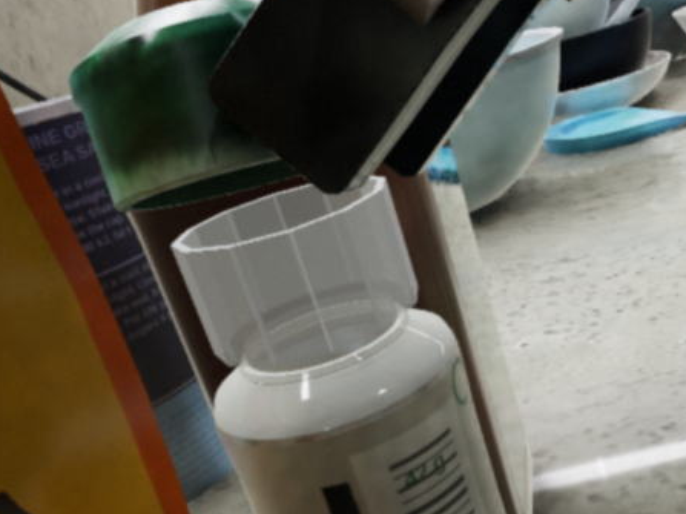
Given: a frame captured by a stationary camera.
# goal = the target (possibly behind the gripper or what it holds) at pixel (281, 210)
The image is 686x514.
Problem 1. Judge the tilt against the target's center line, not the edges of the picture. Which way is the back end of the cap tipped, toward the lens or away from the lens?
Away from the lens

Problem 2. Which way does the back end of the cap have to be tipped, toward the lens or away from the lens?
Toward the lens

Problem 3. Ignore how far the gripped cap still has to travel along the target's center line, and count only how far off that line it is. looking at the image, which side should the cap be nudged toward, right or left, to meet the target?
right

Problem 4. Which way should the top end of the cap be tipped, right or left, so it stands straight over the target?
It should be tipped left.

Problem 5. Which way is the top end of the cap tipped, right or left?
It's tipped right.
